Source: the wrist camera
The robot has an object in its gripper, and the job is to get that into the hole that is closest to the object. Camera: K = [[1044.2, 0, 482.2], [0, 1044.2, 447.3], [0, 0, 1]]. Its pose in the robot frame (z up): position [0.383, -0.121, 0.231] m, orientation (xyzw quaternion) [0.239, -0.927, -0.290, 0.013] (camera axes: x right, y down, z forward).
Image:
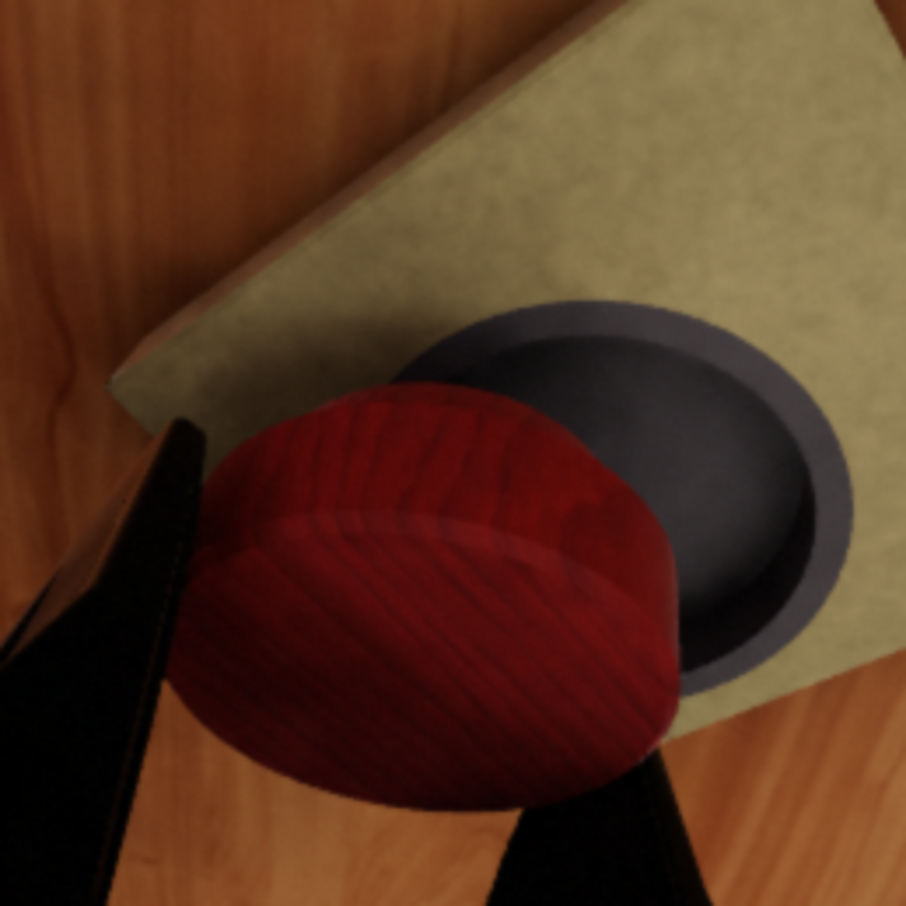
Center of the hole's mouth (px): (590, 530)
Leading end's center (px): (442, 510)
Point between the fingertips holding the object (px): (374, 652)
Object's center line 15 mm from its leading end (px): (427, 603)
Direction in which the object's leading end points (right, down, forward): [0.10, -0.71, 0.70]
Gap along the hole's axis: 11.4 mm
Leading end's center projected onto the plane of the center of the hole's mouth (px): (454, 462)

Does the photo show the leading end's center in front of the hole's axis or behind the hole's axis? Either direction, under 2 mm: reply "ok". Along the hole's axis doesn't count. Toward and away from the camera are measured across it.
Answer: In front

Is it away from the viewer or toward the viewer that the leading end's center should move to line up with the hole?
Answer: Away

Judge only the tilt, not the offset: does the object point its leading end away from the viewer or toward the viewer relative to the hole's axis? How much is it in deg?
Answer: 12 degrees toward

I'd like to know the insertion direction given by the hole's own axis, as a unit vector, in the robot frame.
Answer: [0.00, 0.00, -1.00]

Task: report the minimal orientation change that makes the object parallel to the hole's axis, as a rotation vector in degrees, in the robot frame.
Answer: [11, 6, 0]

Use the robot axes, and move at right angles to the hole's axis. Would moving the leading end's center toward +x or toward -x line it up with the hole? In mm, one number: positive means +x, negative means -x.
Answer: -22.2
